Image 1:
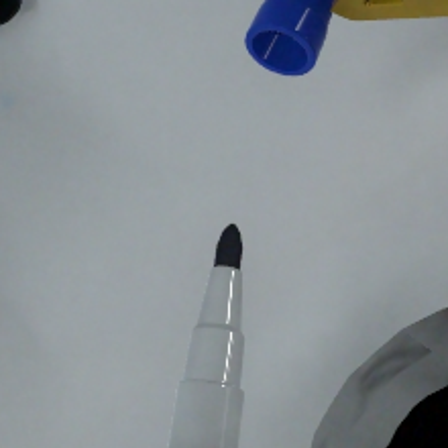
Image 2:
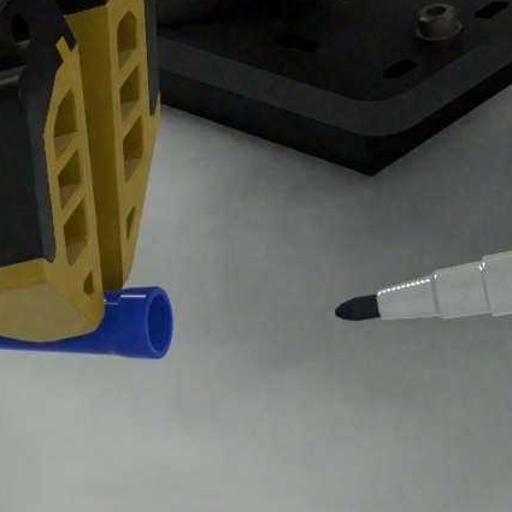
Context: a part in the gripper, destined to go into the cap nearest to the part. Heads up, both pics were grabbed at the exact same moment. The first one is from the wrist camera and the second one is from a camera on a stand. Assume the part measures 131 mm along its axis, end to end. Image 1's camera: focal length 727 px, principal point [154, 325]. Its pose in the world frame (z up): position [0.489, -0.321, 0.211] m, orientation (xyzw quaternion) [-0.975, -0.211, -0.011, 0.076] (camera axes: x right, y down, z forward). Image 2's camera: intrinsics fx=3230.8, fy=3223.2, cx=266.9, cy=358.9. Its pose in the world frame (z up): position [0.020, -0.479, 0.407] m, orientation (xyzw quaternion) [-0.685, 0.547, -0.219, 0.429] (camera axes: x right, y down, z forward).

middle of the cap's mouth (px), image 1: [279, 52]
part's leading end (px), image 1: [232, 224]
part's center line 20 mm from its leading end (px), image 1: [218, 334]
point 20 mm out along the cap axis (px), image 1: [237, 144]
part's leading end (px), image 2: [334, 312]
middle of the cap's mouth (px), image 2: [159, 322]
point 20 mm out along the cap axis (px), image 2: [257, 322]
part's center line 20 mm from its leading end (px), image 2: [439, 294]
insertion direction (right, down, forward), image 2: [-0.93, 0.00, 0.37]
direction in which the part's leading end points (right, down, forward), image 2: [-0.97, 0.17, 0.16]
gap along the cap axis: 33.6 mm
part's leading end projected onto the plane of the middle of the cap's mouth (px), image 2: [169, 314]
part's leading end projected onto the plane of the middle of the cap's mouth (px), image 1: [302, 67]

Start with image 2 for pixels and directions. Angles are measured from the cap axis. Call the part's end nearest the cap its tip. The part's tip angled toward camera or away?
toward

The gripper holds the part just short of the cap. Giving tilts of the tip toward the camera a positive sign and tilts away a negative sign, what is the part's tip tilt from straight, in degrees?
+12°

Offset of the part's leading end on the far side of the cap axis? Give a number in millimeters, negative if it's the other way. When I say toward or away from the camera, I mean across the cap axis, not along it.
5.0

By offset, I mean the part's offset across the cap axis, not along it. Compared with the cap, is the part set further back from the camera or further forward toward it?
Further back

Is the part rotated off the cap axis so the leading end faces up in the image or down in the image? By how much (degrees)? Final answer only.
9 degrees down

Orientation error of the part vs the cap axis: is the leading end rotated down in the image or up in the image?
down
